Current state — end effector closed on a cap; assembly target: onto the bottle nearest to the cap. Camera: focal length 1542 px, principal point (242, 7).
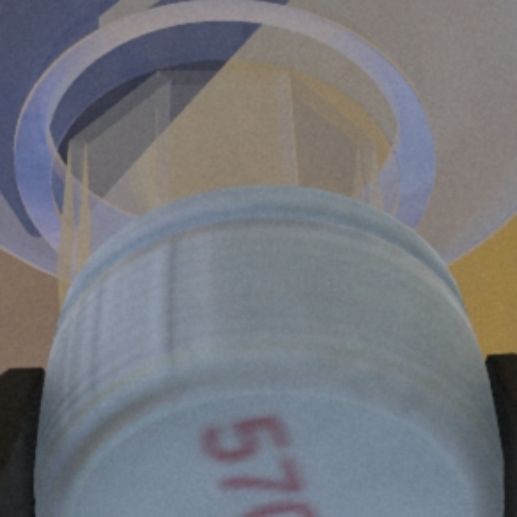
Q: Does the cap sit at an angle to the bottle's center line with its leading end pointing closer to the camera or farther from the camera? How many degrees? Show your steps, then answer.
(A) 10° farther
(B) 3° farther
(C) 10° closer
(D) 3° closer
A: If it were straight, the cap would be seen about 48° from end-on
It's seen about 45° from end-on
Its tail end leans 48 - 45 = 3° closer to the camera, so its leading end points farther from the camera
=> B

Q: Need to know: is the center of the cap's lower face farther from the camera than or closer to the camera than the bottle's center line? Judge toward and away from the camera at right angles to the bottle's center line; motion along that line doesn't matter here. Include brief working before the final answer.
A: Leading end at (262, 339), bottle at (224, 315)
Gap along the axis ≈ 1.9 mm
Pushed straight on, it lands at (261, 321)
Its miss has a component of 6.2 px farther from the camera
Scale that way ≈ 8.67 px/mm
Offset = 6.2 / 8.67 = 0.7 mm
=> farther

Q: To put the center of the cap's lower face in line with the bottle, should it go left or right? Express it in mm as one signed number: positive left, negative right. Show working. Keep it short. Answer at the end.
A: Leading end at (262, 339), bottle at (224, 315)
Gap along the axis ≈ 1.9 mm
Pushed straight on, it lands at (261, 321)
Its miss has a component of 37.1 px right
Scale that way ≈ 12.63 px/mm
Offset = 37.1 / 12.63 = 2.9 mm
=> 2.9
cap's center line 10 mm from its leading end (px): (266, 438)
